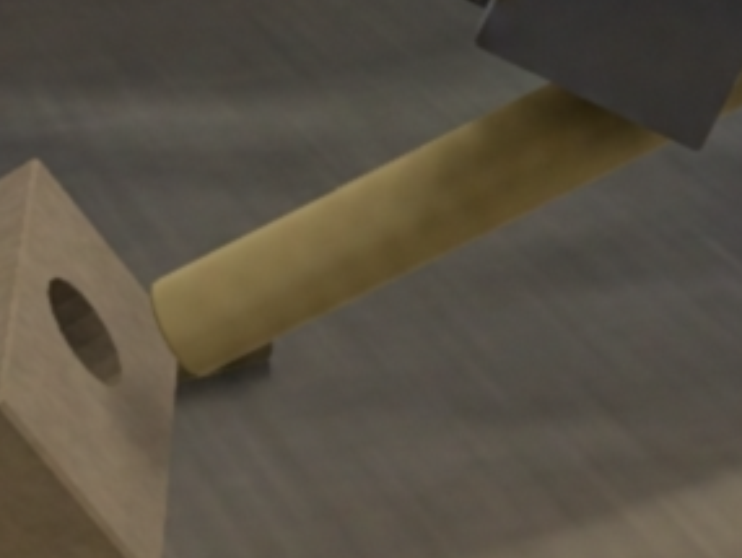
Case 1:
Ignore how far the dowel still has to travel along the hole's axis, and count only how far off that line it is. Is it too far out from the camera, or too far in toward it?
Too far in toward the camera, 5.8 mm.

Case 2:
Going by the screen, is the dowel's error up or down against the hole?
The error is down on the screen.

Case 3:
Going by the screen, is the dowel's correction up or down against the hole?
The correction is up on the screen.

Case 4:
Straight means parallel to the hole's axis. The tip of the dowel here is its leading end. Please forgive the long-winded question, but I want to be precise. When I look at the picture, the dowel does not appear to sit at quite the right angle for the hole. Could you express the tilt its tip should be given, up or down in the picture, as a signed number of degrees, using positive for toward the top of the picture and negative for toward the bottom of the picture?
-4°

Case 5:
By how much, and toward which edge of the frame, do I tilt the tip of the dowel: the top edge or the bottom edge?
4° toward the bottom edge

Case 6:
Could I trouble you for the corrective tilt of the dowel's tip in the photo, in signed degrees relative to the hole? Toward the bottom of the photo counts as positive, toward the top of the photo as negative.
+4°
